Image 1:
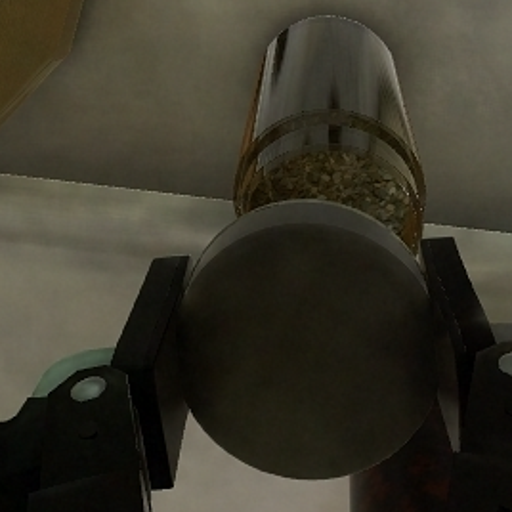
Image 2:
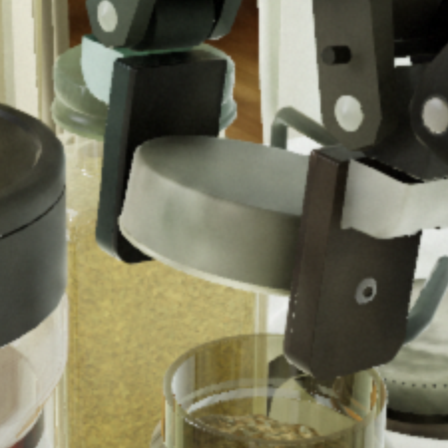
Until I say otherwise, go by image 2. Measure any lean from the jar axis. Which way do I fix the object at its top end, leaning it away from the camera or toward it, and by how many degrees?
Toward the camera, 8°
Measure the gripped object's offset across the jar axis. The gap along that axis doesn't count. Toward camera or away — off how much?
1 mm away from the camera.
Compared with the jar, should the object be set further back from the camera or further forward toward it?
Further forward
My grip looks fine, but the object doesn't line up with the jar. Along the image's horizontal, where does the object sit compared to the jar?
To the left of it.
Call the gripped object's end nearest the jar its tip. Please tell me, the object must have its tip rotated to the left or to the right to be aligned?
To the right.
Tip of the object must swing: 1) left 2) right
2
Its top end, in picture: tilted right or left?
right
